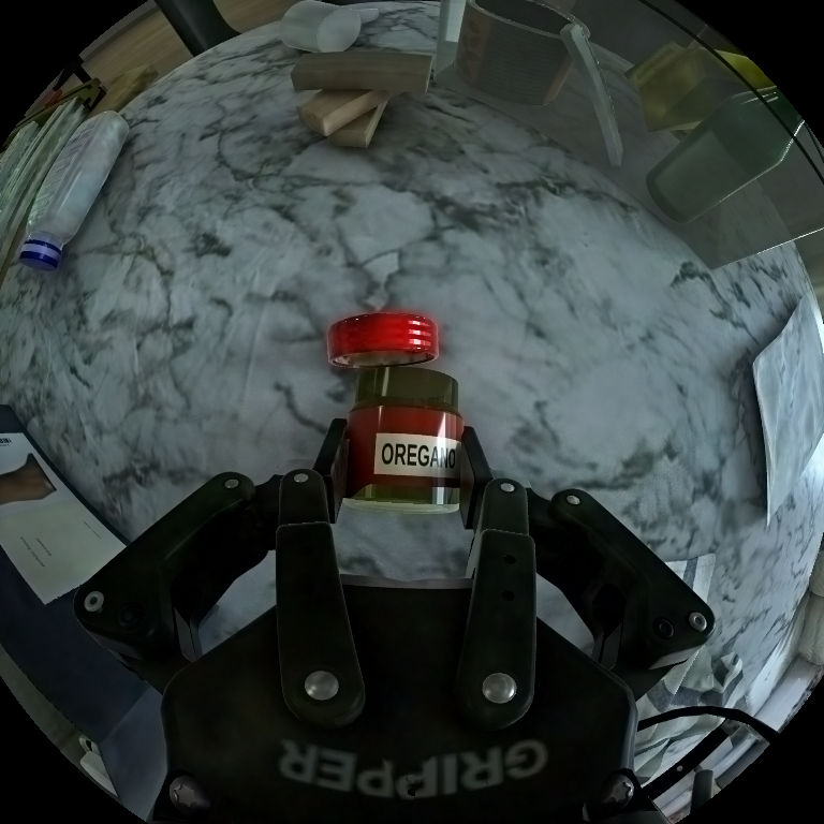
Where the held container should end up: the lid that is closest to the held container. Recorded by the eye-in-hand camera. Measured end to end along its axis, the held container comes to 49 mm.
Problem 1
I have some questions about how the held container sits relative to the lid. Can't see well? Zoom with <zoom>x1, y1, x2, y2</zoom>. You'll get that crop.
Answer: <zoom>270, 290, 550, 570</zoom>
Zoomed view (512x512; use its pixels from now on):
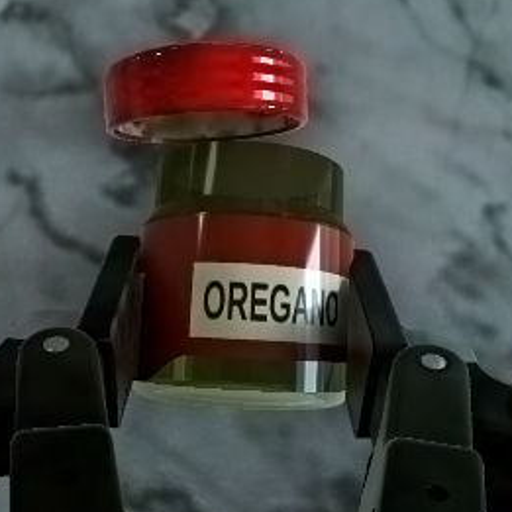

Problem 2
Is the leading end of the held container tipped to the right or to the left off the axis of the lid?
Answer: right

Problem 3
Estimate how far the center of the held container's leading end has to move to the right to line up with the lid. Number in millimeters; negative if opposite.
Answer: -9

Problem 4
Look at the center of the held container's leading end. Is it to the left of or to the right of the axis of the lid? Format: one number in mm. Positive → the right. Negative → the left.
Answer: 9

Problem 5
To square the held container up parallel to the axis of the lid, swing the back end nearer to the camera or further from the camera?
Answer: further

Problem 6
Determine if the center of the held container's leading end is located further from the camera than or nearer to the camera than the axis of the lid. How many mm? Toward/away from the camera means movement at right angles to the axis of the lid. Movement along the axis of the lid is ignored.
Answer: Can't tell exactly from this view: somewhere between 2 mm nearer and 9 mm further. A closer look or another angle would help.
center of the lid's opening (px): [206, 128]
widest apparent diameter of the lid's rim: 188 px
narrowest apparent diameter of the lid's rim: 31 px
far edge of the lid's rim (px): [210, 142]
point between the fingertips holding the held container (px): [244, 279]
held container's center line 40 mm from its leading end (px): [241, 360]
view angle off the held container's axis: 72.2°
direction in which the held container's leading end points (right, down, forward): [0.04, -0.97, 0.23]
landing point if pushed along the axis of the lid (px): [248, 126]
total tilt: 13.9°
